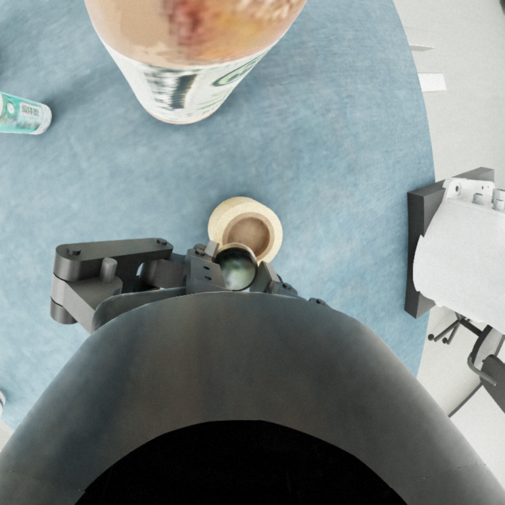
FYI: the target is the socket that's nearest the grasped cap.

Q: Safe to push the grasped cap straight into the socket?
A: No. Swing the grasped cap's rear end 12° to the right and 5° toward the bottom of the picture, pivoting on its leading end. Move the grasped cap 1.44 cm to the right and 1.20 cm toward the top of the picture. Then guide it straight in.
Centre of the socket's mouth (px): (249, 238)
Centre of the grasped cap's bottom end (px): (234, 264)
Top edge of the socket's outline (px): (249, 217)
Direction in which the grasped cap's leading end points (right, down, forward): [-0.08, -0.27, 0.96]
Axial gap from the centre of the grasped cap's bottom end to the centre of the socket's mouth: 1.54 cm
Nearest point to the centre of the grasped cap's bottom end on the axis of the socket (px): (255, 245)
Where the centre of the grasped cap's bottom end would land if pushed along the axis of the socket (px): (230, 256)
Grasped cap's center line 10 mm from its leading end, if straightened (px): (237, 270)
